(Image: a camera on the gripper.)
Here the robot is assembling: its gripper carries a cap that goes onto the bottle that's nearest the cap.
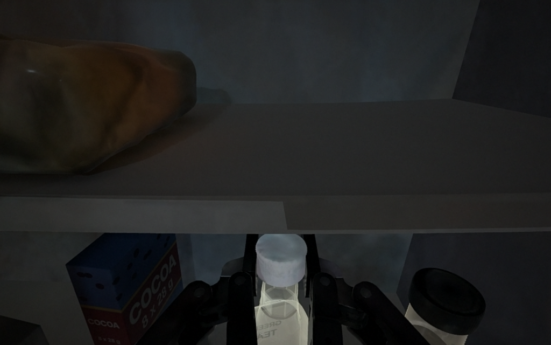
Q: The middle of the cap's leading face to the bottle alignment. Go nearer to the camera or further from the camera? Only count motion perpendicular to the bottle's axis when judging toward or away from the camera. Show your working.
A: Leading end at (280, 267), bottle at (279, 286)
Gap along the axis ≈ 19.5 mm
Pushed straight on, it lands at (279, 291)
Its miss has a component of 5.3 px nearer to the camera
Scale that way ≈ 1.24 px/mm
Offset = 5.3 / 1.24 = 4.3 mm
Answer: further
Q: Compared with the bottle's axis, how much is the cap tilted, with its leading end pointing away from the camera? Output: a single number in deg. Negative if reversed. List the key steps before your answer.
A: Leading end at (280, 267)
10 mm back along its center line: (281, 254)
If it were straight, that would be at (281, 254)
The difference has a component of 0.2 px further from the camera
At about 1.14 px/mm, that's 0.2 / 1.14 = 0.2 mm
Its back end leans asin(0.2 / 10) = 1° that way, so its leading end points nearer to the camera
Answer: -1
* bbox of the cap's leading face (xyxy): [255, 251, 305, 287]
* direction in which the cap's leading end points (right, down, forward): [-0.02, 0.93, 0.36]
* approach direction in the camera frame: [-0.04, 0.92, 0.38]
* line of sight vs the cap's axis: 48 deg
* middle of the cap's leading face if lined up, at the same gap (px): (281, 262)
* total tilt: 1 deg
